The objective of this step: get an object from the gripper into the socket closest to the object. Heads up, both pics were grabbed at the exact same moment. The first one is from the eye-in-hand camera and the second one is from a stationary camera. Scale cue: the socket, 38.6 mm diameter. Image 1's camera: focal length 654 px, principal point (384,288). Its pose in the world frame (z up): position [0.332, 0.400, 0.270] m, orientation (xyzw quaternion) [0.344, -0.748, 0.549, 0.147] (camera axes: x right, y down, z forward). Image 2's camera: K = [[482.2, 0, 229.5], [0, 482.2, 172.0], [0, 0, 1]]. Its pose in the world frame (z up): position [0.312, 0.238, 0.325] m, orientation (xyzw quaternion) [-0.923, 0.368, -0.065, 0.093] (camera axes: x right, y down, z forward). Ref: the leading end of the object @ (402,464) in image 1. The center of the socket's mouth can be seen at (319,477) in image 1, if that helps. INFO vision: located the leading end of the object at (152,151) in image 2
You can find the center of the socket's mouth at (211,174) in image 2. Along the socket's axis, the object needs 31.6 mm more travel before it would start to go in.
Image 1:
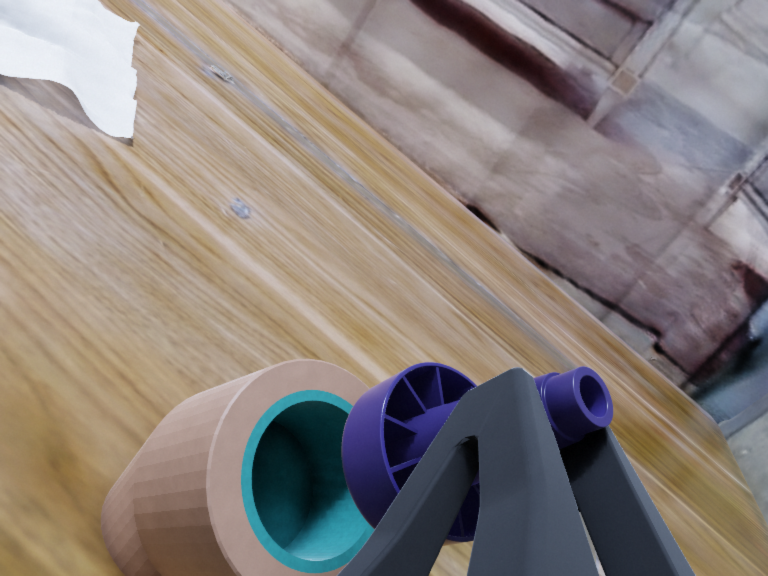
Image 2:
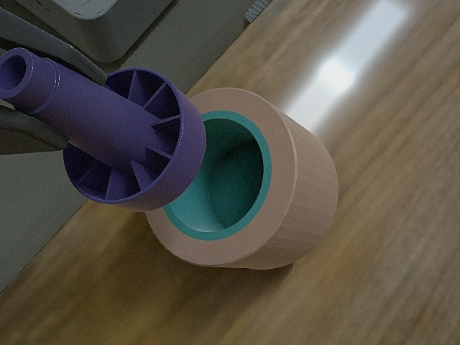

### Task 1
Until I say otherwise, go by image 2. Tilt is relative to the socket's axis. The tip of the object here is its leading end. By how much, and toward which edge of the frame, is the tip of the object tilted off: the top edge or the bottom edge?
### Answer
6° toward the bottom edge
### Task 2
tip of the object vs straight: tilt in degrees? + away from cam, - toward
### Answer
+5°
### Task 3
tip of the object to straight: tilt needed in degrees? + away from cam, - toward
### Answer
-5°
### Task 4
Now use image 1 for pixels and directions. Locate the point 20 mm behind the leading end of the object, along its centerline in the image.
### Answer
(467,441)
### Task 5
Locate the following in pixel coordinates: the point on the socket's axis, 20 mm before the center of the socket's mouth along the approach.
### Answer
(370,470)
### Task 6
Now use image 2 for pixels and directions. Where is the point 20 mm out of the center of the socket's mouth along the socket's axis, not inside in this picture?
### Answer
(176,162)
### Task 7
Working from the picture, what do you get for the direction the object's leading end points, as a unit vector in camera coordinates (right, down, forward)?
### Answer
[0.39, 0.25, 0.89]
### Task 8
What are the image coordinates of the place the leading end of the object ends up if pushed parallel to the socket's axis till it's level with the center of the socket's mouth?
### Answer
(211,172)
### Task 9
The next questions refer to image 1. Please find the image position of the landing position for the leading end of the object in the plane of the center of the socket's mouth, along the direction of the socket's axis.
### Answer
(317,476)
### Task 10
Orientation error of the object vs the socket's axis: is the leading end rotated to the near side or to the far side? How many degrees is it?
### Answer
1° to the far side
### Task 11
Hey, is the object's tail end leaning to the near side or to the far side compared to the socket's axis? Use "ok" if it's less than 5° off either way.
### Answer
ok
